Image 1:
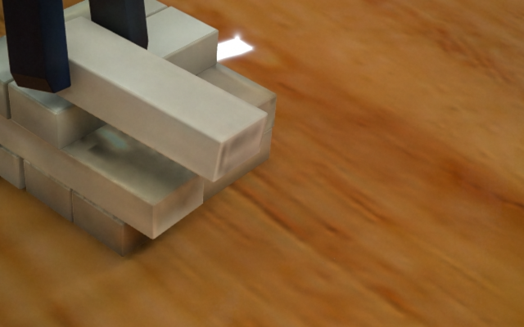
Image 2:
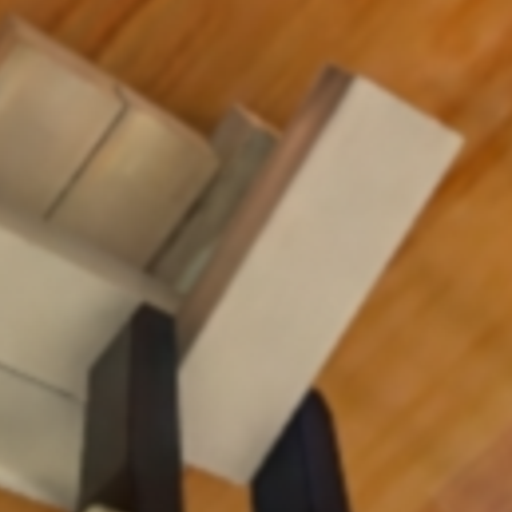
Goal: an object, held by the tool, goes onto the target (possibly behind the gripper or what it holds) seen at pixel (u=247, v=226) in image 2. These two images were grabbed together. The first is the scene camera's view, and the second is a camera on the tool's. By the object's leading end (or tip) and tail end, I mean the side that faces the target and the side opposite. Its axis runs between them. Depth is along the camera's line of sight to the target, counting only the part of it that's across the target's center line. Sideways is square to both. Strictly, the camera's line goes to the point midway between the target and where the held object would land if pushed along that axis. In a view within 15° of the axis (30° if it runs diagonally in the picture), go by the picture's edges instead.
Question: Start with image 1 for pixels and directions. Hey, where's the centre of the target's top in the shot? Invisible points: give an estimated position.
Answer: (133, 159)
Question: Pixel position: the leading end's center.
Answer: (140, 114)
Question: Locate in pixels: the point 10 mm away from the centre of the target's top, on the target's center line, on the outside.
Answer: (133, 134)
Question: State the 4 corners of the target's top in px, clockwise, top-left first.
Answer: (61, 150), (116, 118), (206, 168), (153, 206)
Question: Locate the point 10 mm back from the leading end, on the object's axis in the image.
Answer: (144, 86)
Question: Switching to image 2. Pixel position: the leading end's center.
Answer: (273, 259)
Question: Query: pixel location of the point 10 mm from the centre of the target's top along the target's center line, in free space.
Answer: (264, 249)
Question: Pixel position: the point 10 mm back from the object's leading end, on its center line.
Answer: (290, 281)
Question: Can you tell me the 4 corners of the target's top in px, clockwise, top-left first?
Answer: (256, 122), (343, 176), (238, 320), (148, 278)
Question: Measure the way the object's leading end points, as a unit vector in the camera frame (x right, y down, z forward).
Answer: [-0.18, -0.24, 0.95]
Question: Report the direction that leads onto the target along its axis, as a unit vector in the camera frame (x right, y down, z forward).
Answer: [-0.26, -0.34, 0.90]
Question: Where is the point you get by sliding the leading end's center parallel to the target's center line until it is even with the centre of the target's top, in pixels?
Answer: (242, 219)
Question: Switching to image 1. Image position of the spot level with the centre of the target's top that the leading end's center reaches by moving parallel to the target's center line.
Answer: (140, 158)
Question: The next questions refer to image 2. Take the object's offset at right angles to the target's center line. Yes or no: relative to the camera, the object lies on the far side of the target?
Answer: No
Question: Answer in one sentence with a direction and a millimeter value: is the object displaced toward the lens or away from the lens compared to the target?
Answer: It is displaced 2.2 mm toward the lens.
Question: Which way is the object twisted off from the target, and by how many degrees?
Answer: Counterclockwise, 3°
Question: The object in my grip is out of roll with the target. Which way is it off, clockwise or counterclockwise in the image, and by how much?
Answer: Counterclockwise, by 3°.
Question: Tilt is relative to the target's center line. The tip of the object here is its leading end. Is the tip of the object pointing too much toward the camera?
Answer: No
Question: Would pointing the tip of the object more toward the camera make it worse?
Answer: No
